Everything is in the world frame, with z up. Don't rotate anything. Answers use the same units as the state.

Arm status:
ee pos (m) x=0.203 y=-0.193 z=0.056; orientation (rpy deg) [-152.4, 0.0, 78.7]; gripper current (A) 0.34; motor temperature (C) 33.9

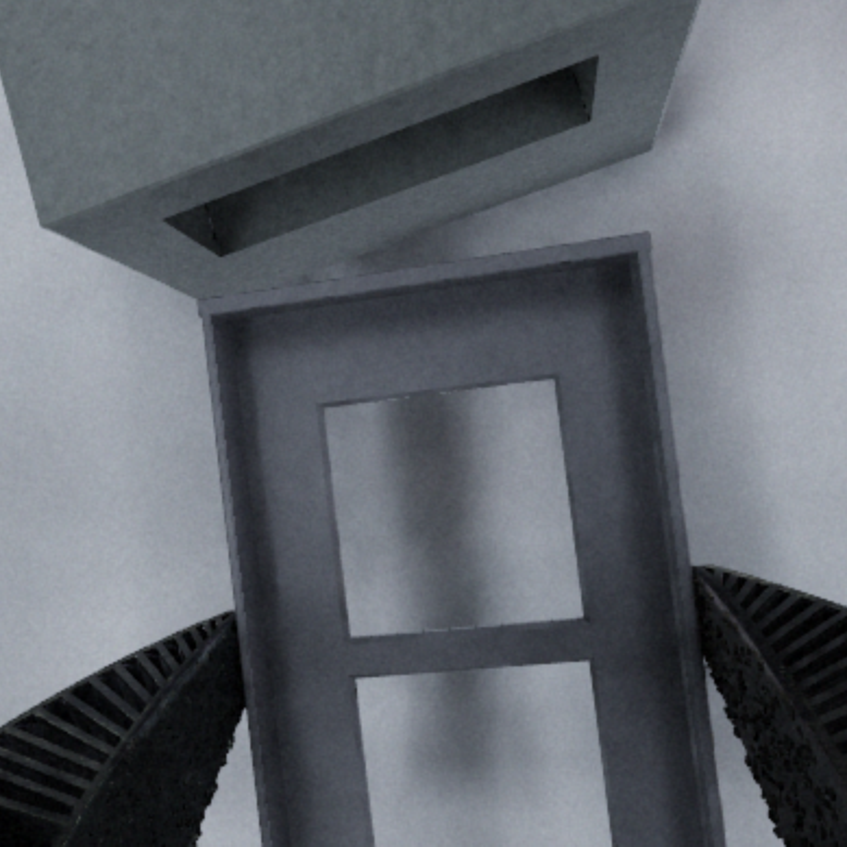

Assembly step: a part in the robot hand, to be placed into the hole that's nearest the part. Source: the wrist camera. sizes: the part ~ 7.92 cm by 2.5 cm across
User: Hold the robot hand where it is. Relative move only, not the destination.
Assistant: x=0.000 y=0.000 z=0.000
